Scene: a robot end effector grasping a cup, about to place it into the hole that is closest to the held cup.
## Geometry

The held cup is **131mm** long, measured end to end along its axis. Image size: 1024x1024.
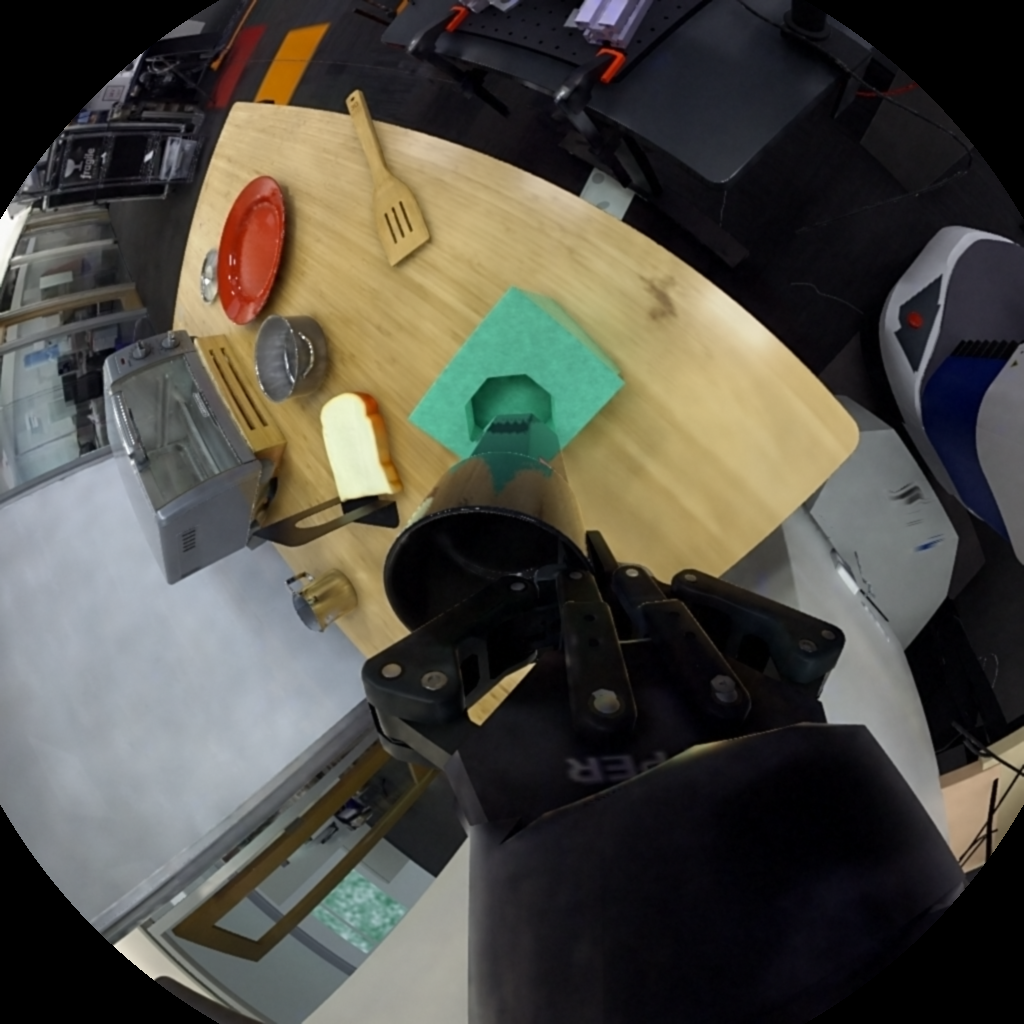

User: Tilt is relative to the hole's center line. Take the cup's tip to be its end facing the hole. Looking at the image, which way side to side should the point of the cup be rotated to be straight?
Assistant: Left

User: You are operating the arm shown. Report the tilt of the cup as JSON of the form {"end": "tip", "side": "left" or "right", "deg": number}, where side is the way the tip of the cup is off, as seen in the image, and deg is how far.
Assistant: {"end": "tip", "side": "right", "deg": 5}

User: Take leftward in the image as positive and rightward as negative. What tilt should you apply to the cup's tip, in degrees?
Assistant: 5°

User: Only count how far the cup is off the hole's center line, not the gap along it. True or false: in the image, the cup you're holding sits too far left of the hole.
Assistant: False

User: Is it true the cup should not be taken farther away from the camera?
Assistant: Yes
